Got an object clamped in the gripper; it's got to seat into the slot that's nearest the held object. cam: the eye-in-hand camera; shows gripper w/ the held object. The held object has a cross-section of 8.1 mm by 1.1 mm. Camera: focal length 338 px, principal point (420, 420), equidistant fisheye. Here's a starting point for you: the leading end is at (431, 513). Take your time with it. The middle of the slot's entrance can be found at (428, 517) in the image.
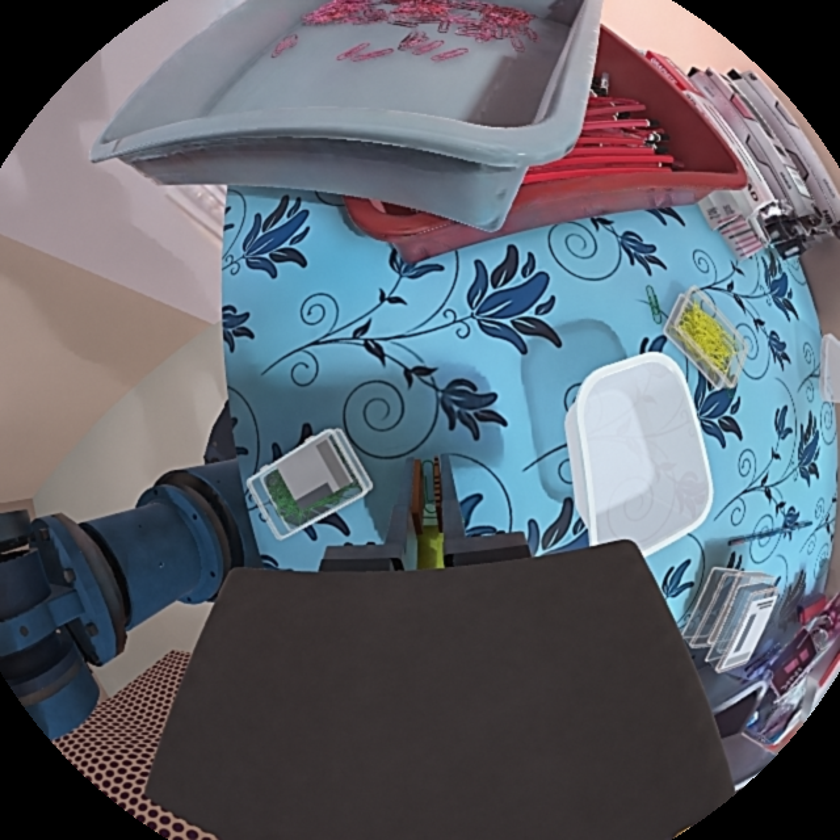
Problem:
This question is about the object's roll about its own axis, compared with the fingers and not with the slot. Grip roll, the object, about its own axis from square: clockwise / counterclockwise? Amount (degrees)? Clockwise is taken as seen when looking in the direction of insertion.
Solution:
Can't tell exactly from this view: somewhere between 5° clockwise and 35° counterclockwise. A closer look or another angle would help.

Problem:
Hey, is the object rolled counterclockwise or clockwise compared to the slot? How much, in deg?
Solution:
Unclear from this view: somewhere between 8° clockwise and 32° counterclockwise. A closer look or another angle would help.

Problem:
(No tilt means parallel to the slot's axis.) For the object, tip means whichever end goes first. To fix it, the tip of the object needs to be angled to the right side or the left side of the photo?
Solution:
It needs to be angled to the left side.

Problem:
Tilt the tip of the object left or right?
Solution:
Left

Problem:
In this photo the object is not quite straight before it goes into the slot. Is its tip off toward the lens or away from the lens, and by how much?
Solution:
Away from the lens, 8°

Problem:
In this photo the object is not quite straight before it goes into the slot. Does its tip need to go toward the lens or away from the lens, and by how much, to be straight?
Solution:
Toward the lens, 8°

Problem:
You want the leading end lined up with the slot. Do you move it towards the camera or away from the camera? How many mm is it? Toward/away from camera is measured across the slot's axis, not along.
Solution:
Unclear from this view: probably between 8.0 mm towards and 3.0 mm away. I'd look again from closer, or from another side.
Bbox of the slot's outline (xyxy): [419, 516, 437, 518]
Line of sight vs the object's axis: 67°
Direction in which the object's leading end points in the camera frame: [0.06, 0.99, 0.13]
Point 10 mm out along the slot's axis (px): (428, 498)
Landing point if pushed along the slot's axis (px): (431, 516)
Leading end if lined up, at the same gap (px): (428, 514)
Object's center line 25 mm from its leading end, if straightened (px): (432, 466)
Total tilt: 9°
